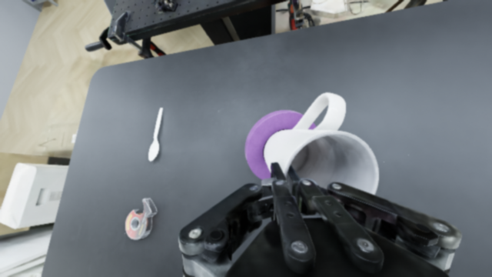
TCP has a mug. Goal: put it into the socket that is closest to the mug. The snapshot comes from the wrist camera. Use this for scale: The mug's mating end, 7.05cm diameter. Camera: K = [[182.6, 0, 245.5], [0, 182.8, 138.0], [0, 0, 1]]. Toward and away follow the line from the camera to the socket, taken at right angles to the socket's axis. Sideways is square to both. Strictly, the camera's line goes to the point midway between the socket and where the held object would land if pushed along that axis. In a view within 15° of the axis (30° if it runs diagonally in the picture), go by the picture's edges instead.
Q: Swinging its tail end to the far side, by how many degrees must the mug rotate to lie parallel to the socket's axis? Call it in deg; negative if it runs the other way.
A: 14
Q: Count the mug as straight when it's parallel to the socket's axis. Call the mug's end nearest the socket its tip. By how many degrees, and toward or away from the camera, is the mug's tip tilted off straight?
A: 14 degrees, away from the camera.
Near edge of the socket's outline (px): (270, 135)
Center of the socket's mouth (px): (284, 150)
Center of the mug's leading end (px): (286, 152)
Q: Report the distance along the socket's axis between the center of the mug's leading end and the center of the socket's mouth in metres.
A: Hard to tell at this size: roughly 0.000 to 0.025 m. A closer look would settle it.
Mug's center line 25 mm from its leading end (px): (291, 155)
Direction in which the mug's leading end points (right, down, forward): [-0.08, -0.12, 0.99]
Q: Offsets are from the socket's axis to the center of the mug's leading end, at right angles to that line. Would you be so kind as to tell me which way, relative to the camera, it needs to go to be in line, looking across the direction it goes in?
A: Away from the camera
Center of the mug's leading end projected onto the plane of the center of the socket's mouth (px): (283, 149)
